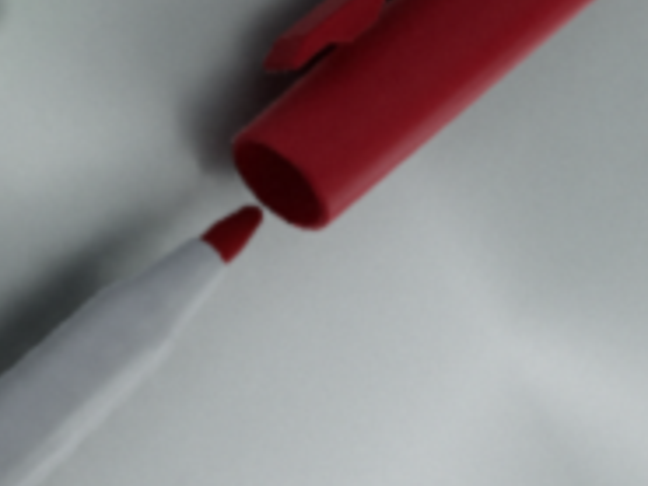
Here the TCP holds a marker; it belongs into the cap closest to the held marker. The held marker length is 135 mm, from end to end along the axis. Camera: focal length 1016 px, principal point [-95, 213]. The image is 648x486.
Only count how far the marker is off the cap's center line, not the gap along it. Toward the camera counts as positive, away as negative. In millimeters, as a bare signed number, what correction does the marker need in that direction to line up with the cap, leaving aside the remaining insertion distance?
3
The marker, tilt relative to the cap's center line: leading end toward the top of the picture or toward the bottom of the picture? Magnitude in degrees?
up, 2°
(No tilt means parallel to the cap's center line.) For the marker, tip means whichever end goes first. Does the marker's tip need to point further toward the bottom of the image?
Yes
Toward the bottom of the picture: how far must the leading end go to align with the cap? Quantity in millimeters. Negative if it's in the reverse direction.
-1
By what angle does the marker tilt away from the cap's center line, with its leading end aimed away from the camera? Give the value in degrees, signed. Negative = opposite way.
+2
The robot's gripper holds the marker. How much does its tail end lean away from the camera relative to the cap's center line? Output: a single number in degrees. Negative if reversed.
-2
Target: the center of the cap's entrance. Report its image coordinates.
[277, 183]
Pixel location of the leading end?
[259, 208]
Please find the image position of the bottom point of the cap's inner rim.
[316, 224]
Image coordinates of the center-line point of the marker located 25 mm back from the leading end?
[56, 394]
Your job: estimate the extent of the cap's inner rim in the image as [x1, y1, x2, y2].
[235, 140, 320, 226]
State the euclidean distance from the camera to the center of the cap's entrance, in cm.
9.4 cm
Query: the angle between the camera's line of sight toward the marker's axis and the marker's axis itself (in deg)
64°
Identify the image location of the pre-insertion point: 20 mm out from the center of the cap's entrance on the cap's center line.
[106, 330]
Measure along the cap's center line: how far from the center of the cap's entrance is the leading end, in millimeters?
2 mm
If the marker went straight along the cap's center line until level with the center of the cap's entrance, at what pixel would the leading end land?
[271, 198]
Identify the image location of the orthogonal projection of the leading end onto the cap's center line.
[264, 194]
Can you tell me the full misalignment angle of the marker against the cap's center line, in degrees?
3°
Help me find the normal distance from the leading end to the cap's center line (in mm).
3 mm
